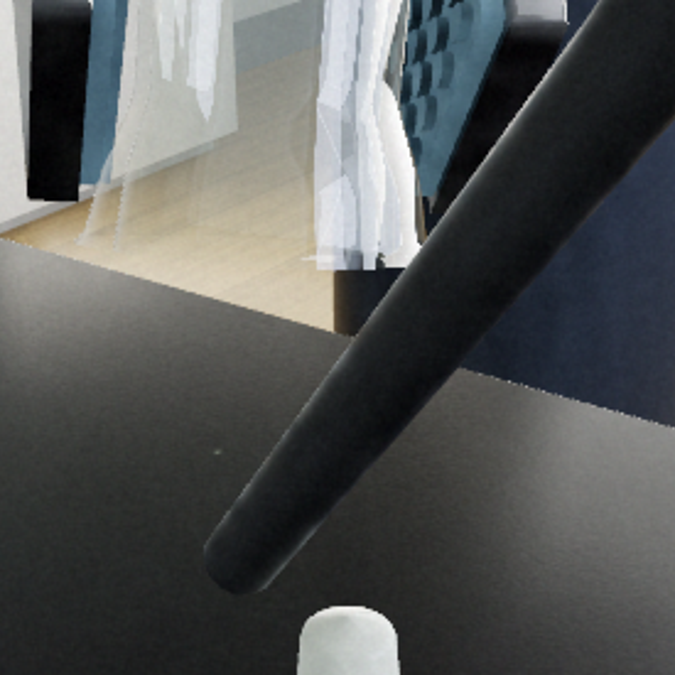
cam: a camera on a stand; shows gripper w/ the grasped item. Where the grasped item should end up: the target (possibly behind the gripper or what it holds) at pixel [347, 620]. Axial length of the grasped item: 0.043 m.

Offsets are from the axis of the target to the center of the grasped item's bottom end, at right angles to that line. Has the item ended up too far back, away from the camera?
Yes
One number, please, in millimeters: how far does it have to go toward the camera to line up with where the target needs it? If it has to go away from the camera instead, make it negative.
+7.4 mm
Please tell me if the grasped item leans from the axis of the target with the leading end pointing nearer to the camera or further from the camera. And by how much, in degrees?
nearer, 16°
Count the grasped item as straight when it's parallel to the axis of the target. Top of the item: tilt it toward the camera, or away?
Toward
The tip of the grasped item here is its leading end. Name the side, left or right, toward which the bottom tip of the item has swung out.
left
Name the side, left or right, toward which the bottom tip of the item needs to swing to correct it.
right
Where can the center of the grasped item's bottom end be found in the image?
(252, 256)
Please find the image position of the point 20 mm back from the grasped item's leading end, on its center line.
(270, 32)
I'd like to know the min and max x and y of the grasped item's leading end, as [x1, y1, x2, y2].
[72, 240, 437, 275]
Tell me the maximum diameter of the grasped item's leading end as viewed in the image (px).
365 px
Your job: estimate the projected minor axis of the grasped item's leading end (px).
28 px
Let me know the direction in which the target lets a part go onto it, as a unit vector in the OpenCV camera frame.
[0.10, 0.83, 0.55]
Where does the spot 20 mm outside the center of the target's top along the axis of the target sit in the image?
(347, 454)
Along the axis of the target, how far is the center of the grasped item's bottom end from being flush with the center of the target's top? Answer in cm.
3.79 cm
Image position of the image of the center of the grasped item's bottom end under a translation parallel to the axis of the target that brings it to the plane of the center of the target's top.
(265, 583)
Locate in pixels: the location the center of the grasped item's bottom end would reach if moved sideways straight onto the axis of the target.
(347, 280)
